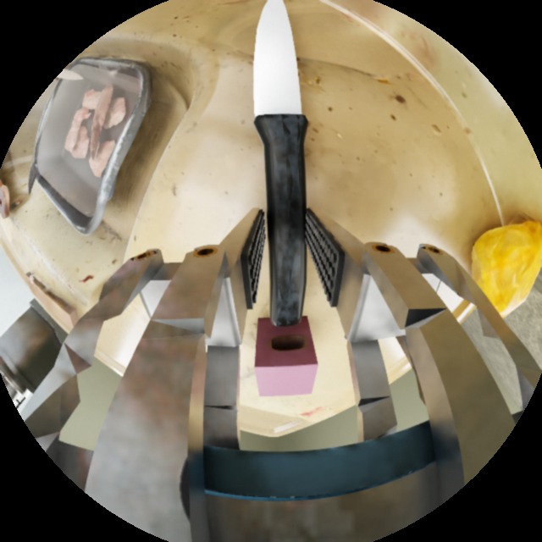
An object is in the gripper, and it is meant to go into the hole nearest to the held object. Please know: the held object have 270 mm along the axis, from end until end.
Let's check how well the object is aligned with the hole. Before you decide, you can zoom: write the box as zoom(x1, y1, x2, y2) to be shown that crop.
zoom(210, 180, 390, 360)
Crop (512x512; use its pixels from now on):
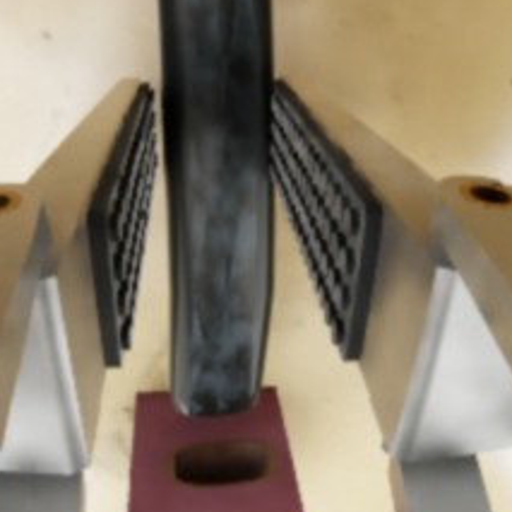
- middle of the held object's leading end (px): (214, 407)
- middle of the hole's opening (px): (221, 463)
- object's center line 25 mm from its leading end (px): (214, 337)
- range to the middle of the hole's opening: 16.2 cm
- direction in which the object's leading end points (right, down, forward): [0.04, 0.88, 0.47]
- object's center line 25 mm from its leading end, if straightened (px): (214, 335)
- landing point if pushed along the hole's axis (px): (214, 433)
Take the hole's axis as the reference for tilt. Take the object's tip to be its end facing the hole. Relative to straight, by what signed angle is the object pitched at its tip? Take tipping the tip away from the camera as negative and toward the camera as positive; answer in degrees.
-2°
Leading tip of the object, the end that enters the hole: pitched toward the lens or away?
Away
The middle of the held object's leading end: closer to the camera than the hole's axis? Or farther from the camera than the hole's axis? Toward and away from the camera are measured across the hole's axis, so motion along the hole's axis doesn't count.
farther
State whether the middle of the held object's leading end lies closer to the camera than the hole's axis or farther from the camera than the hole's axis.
farther
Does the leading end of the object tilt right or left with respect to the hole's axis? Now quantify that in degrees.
0°
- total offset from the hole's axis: 12.2 mm
